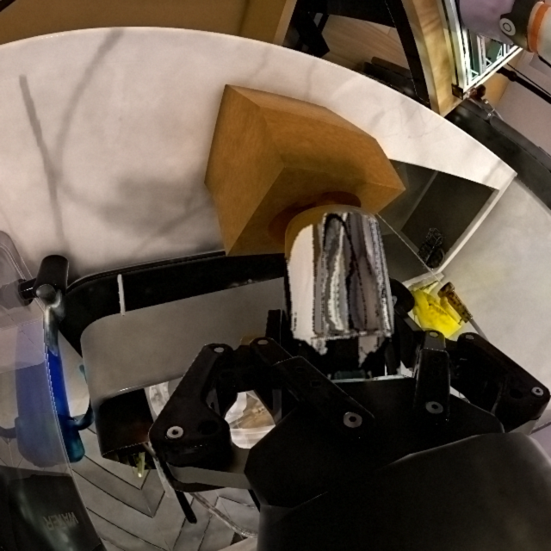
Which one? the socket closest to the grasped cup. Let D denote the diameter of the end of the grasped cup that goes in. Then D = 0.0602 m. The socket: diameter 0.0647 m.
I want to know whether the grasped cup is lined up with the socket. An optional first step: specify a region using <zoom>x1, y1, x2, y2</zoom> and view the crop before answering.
<zoom>160, 80, 500, 420</zoom>
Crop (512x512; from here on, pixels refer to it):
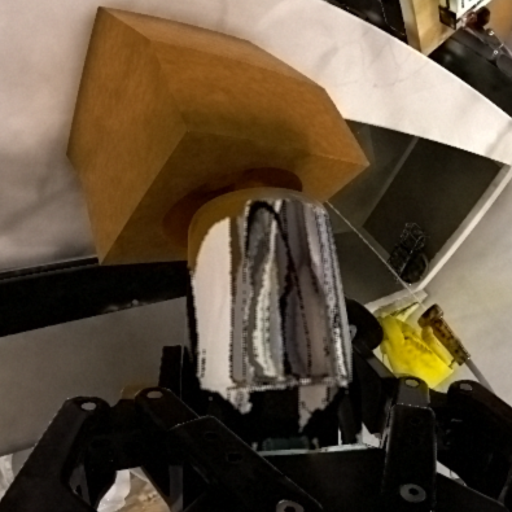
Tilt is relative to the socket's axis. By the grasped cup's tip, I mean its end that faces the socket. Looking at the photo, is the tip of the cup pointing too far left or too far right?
It's pointing too far right.
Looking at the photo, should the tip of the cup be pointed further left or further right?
It should be pointed further left.
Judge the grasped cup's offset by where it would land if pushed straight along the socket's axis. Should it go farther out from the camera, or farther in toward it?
Farther out from the camera, 5.5 mm.
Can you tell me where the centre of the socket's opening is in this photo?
(233, 212)
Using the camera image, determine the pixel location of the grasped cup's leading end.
(258, 216)
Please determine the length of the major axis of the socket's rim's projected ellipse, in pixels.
149 px
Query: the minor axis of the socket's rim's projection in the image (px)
66 px
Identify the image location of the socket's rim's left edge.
(165, 239)
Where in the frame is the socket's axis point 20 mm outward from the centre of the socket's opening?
(248, 253)
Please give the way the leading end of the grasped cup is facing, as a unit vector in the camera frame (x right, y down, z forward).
[-0.01, -0.97, 0.26]
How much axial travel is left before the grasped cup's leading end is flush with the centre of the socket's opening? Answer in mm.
8.4 mm
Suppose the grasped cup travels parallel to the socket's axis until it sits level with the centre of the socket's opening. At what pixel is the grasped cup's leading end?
(251, 199)
